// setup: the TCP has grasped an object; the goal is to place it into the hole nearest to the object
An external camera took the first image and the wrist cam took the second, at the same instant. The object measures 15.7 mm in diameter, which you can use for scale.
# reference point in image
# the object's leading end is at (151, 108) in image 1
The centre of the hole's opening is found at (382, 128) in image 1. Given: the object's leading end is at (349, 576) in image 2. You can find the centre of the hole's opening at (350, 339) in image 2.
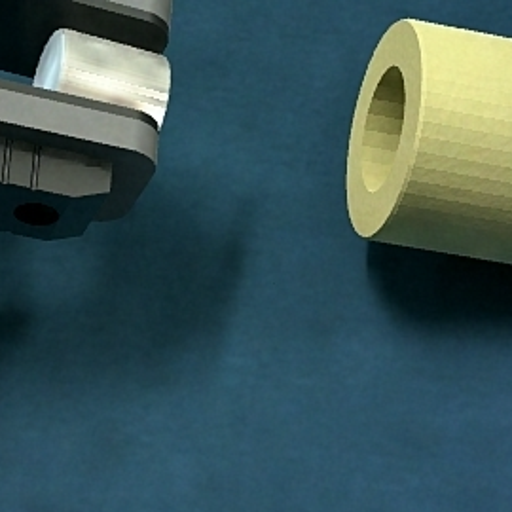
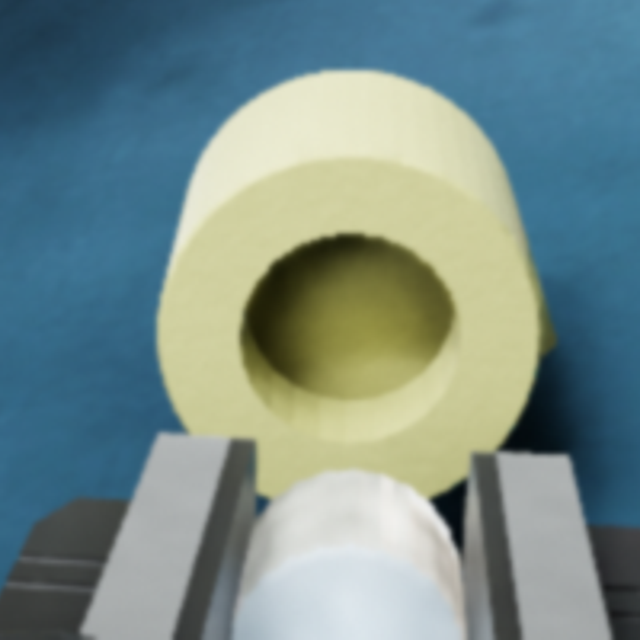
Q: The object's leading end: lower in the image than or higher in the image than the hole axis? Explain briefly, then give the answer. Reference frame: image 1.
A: Leading end at (151, 108), hole at (382, 128)
Gap along the axis ≈ 34.0 mm
Pushed straight in, it lands at (370, 147)
Its miss has a component of 20.9 px toward the bottom of the picture
Scale that way ≈ 6.76 px/mm
Offset = 20.9 / 6.76 = 3.1 mm
Answer: lower
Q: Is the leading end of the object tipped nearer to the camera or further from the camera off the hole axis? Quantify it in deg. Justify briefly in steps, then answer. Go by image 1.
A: Leading end at (151, 108)
10 mm back along its center line: (87, 91)
If it were straight, that would be at (84, 96)
The difference has a component of 1.0 px nearer to the camera
At about 1.11 px/mm, that's 1.0 / 1.11 = 0.9 mm
Its back end leans asin(0.9 / 10) = 5° that way, so its leading end points further from the camera
Answer: 5° further
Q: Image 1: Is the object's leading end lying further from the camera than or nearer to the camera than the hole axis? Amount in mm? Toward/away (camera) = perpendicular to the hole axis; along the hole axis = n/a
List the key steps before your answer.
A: Image 1: leading end at (151, 108), hole at (382, 128)
Image 2: leading end at (349, 576), hole at (350, 339)
Let g be the gap along the axis, d the offset away from image 1's camera, and s the offset downward in image 1
s ≈ 3.1 mm
In image 1 it looks 33.8 mm out along the axis: 0.96 g + 0.29 d = 33.8
In image 2 it looks 16.7 mm out along the axis: 0.34 g + 0.77 d + 0.54 s = 16.7
Solving: g = 33.8 mm, d = 4.6 mm
Answer: 4.6 mm further
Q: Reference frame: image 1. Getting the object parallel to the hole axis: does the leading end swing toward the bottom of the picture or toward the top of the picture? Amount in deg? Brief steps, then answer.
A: Leading end at (151, 108)
10 mm back along its center line: (87, 91)
If it were straight, that would be at (84, 96)
The difference has a component of 5.5 px toward the top of the picture
At about 6.93 px/mm, that's 5.5 / 6.93 = 0.8 mm
Its back end leans asin(0.8 / 10) = 5° that way, so its leading end points toward the bottom of the picture
Answer: 5° up
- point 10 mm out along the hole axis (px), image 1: (318, 117)
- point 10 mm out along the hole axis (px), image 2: (350, 382)
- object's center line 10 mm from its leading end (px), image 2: (347, 626)
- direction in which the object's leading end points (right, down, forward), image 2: [-0.02, -0.11, 0.99]
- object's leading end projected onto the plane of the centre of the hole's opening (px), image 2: (349, 399)
